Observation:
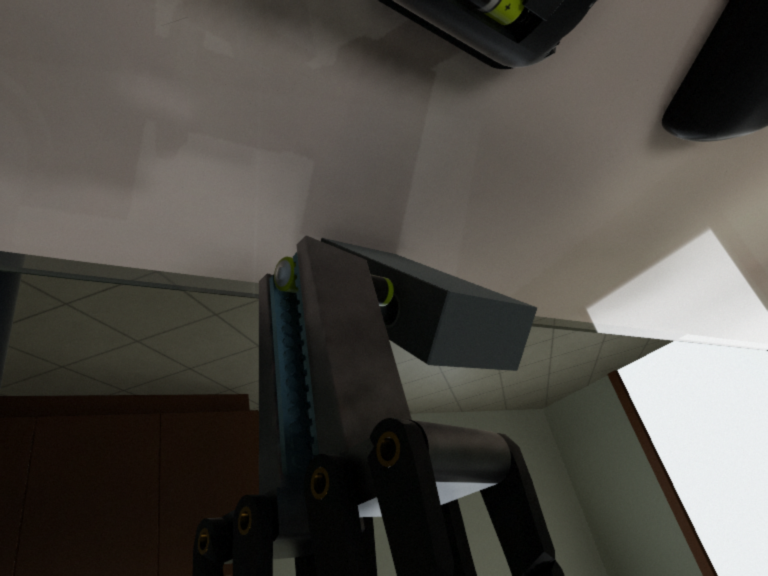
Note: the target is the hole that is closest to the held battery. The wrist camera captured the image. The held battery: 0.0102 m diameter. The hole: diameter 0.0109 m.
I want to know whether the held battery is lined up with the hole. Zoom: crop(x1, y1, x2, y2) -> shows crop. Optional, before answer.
crop(330, 240, 450, 360)
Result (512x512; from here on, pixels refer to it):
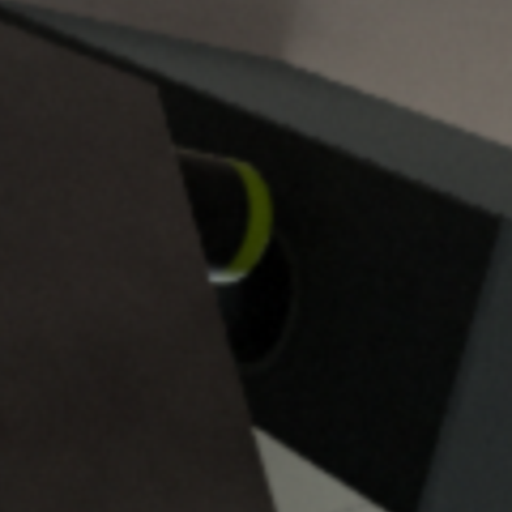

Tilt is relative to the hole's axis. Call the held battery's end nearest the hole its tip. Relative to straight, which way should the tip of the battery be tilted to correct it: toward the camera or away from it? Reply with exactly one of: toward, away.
toward

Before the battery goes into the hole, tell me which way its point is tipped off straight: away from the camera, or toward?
Away

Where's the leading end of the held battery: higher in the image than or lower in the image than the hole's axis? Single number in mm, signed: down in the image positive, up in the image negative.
-6.0

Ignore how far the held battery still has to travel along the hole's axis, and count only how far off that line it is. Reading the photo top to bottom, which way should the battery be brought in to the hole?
Toward the bottom

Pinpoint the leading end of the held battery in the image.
[230, 222]

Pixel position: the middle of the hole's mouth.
[251, 298]

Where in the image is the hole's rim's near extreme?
[290, 305]

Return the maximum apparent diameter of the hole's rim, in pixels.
130

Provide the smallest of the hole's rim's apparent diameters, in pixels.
76

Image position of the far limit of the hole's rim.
[215, 292]

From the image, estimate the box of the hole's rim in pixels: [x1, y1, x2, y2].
[214, 234, 291, 363]

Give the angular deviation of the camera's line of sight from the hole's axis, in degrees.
54.1

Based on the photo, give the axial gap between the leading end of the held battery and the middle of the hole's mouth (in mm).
3.3

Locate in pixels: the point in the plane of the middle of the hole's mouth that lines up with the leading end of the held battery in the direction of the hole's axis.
[262, 228]
